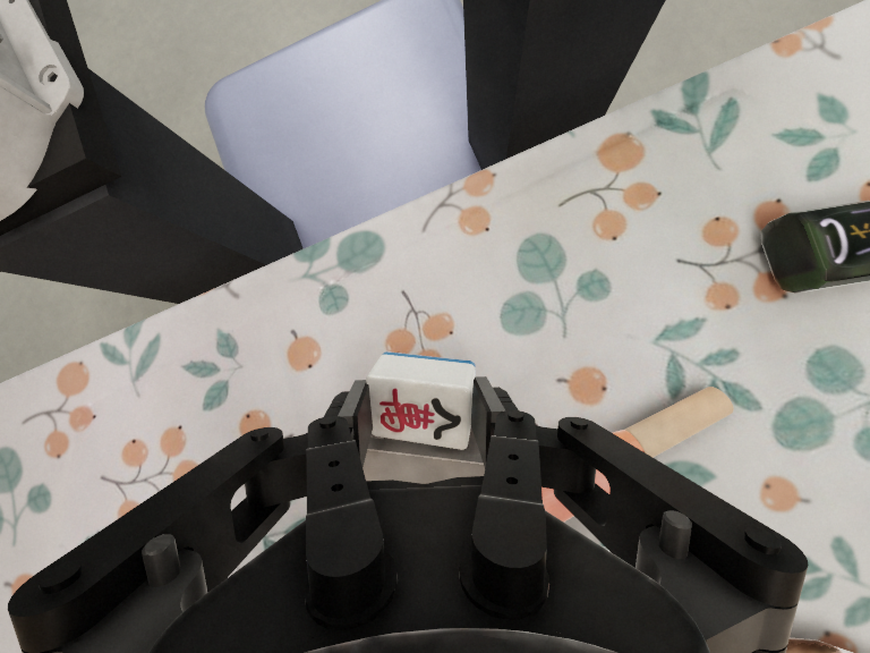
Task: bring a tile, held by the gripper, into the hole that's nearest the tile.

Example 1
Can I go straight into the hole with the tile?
Not yet. Twist the tile 4 degrees counterclockwise, as seen from its back end. Move the tile 2.7 mm away from the camera. Then push it straight in.
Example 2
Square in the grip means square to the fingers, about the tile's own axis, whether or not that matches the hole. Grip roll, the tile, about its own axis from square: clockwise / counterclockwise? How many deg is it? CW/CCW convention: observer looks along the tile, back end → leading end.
clockwise, 15 degrees
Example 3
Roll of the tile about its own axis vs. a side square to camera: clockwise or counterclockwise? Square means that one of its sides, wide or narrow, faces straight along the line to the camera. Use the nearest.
clockwise
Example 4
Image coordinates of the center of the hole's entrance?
(422, 426)
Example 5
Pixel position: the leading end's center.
(423, 427)
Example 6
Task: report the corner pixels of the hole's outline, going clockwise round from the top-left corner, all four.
(383, 405), (471, 415), (468, 449), (369, 437)
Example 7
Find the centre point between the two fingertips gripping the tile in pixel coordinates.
(421, 403)
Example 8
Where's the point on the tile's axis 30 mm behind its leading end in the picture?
(422, 372)
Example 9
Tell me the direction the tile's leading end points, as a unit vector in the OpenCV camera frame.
[0.00, 0.90, 0.43]
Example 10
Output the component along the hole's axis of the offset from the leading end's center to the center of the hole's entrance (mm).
1.3 mm
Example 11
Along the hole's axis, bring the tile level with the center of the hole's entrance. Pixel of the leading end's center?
(423, 429)
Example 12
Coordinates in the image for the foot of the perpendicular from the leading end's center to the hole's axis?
(422, 423)
